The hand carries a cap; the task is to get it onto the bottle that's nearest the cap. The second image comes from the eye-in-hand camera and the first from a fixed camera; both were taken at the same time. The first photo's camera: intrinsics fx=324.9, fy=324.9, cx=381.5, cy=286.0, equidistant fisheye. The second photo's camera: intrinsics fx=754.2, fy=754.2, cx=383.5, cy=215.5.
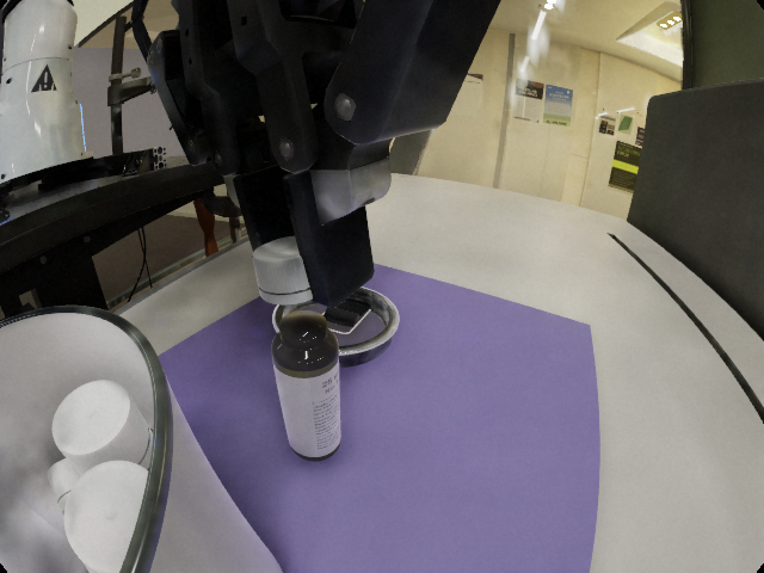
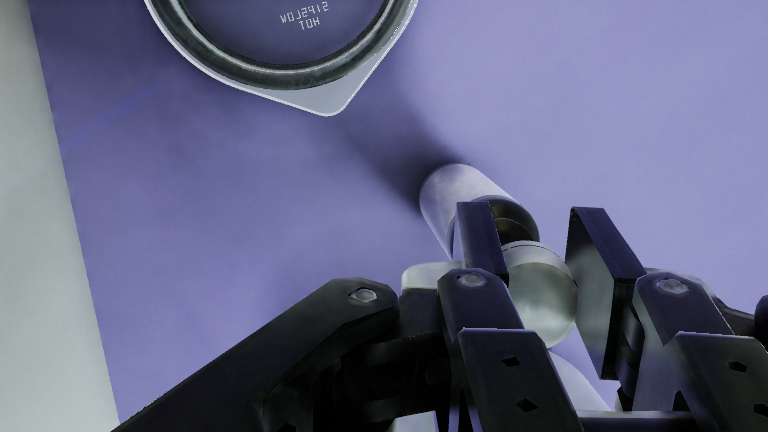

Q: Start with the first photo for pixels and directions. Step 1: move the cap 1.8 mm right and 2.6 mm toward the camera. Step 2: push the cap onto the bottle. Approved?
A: No. That move goes the wrong way. Swing the cap's tail end 6° right and 2° toward the camera, pivoting on its leading end. Shift the cap 1.8 mm right and 2.6 mm away from the camera. Then push it straight on.
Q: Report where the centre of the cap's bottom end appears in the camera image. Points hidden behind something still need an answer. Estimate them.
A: (294, 287)
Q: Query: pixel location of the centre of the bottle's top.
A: (302, 322)
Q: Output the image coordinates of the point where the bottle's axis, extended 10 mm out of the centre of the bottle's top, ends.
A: (301, 296)
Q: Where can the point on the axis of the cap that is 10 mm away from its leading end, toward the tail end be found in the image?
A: (289, 257)
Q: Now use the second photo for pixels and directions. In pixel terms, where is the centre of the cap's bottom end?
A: (522, 284)
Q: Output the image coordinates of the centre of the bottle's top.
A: (504, 253)
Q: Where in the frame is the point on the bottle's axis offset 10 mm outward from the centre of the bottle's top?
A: (514, 265)
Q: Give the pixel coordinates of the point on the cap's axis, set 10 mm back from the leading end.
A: (529, 301)
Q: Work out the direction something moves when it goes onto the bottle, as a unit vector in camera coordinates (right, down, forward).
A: [-0.09, -0.23, 0.97]
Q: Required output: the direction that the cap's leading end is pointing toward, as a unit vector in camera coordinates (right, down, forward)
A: [0.01, -0.29, 0.96]
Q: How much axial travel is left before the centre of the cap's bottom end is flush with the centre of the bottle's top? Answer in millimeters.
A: 14.7 mm
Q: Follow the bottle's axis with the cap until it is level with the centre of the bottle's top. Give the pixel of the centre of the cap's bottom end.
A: (506, 265)
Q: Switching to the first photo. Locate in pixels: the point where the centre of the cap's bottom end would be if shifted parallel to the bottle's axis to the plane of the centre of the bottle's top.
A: (297, 327)
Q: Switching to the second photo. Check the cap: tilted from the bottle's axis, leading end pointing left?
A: No
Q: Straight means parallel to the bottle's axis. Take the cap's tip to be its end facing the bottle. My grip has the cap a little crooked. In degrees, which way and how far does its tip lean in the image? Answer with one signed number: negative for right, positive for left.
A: -6°
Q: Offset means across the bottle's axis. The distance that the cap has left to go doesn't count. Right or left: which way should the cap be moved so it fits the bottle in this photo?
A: left
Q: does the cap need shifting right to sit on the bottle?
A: no
